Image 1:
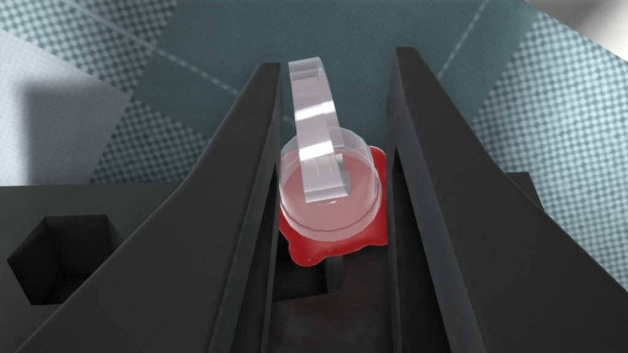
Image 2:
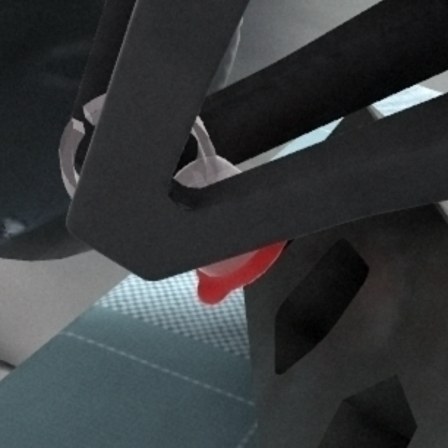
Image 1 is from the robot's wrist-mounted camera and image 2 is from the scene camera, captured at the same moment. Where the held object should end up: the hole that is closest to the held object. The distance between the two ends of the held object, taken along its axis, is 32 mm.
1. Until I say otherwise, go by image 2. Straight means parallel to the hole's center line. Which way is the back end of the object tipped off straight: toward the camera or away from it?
The back end is tipped toward the camera.

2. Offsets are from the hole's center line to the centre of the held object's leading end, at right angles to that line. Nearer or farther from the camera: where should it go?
nearer

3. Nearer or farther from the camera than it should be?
farther

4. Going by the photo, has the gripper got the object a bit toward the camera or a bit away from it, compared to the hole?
A bit away from the camera, 7 mm.

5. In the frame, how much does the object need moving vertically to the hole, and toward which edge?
3 mm, toward the bottom edge
